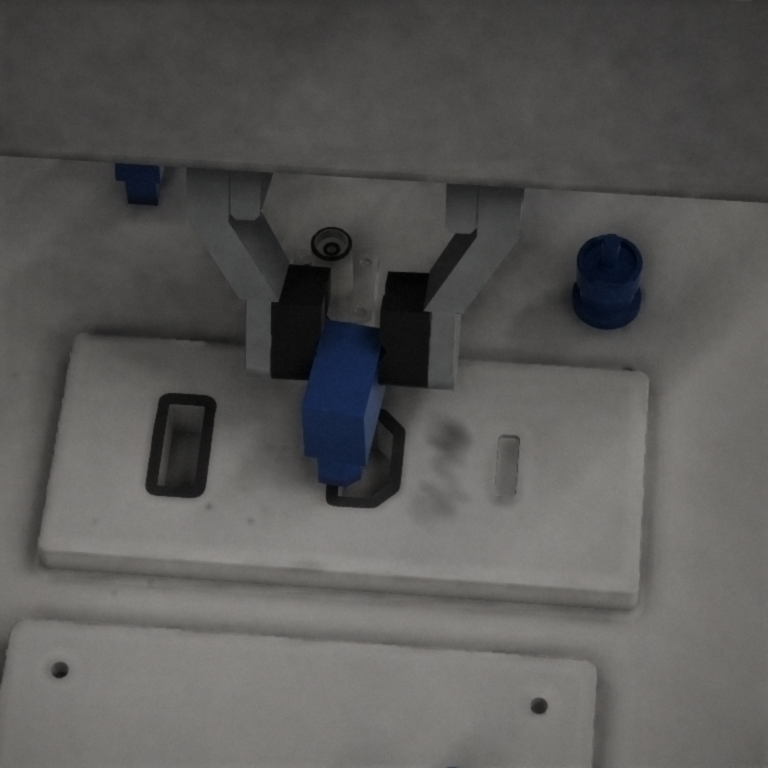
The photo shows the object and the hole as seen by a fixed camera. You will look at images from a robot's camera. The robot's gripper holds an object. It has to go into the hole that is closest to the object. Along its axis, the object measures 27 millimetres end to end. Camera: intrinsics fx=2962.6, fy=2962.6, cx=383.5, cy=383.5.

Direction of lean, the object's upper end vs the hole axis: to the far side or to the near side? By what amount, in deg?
Far side, 4 degrees
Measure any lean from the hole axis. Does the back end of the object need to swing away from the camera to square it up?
No
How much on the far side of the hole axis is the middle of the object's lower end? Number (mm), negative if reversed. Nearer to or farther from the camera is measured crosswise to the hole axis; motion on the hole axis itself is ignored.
-0.3
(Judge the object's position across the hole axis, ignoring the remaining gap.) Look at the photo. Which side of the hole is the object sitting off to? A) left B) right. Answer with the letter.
A
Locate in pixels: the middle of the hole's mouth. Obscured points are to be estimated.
(366, 456)
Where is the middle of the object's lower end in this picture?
(348, 449)
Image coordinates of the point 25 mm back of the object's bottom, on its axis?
(345, 373)
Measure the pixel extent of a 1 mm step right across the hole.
5.1
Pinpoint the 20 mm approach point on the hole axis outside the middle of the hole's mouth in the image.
(364, 402)
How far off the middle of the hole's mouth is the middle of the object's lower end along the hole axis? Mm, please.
3.4 mm
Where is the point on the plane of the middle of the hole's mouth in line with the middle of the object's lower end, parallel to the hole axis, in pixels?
(348, 458)
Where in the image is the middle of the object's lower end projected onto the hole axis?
(366, 447)
